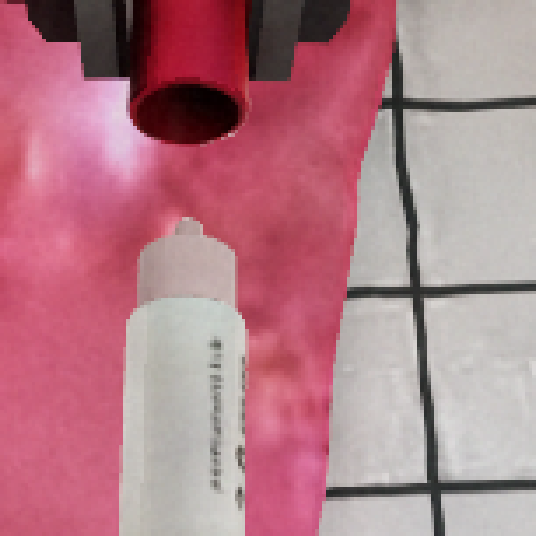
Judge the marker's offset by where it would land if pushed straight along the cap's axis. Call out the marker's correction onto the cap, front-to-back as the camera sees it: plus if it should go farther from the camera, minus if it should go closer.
+1.7 mm
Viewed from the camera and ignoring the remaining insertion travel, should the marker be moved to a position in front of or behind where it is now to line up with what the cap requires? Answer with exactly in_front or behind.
behind
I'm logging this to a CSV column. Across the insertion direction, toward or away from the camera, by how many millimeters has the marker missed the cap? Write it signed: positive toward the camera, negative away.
1.7
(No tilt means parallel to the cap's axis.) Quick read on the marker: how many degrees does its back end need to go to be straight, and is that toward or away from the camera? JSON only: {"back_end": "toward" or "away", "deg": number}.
{"back_end": "away", "deg": 4}
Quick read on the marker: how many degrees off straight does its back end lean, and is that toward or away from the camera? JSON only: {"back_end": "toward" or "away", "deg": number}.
{"back_end": "toward", "deg": 4}
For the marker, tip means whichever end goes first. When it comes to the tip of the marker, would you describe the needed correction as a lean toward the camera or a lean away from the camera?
Toward
